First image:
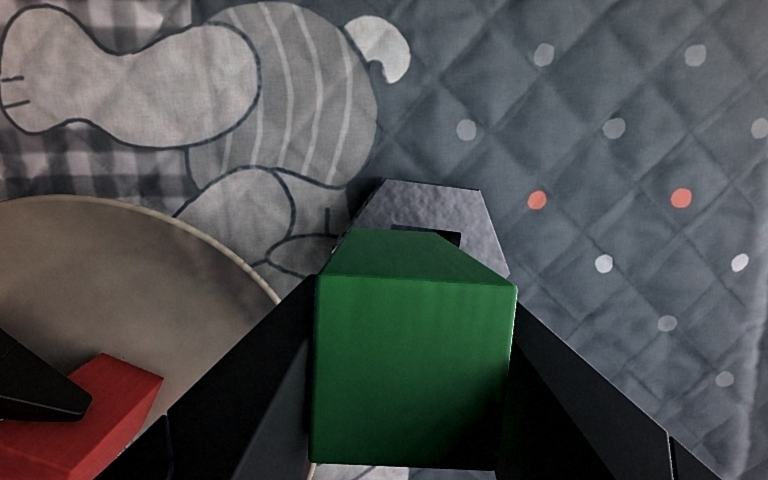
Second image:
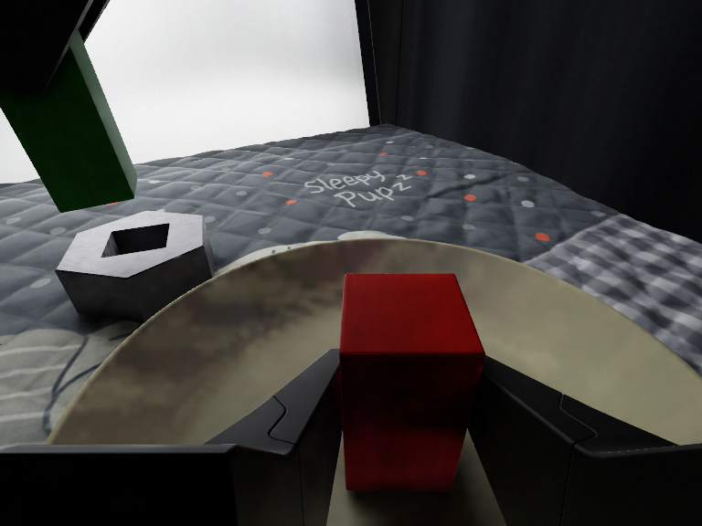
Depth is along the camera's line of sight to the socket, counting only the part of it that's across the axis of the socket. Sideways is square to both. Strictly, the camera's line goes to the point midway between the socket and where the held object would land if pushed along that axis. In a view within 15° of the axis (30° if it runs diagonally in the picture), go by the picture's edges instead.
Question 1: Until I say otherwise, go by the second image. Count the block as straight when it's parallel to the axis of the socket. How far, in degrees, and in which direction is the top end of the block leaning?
3° to the left
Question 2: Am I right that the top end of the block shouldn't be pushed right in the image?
No
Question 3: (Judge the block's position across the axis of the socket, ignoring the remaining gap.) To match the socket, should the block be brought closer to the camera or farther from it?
Farther
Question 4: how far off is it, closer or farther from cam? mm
closer, 13.6 mm
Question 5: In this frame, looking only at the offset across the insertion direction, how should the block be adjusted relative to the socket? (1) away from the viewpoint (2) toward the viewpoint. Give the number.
1
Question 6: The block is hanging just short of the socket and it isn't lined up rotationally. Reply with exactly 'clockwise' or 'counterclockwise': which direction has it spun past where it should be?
counterclockwise
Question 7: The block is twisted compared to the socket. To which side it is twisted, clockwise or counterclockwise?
Counterclockwise
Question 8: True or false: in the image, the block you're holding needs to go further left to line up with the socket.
False
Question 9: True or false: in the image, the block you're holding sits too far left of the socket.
True
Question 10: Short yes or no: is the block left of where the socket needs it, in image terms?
Yes
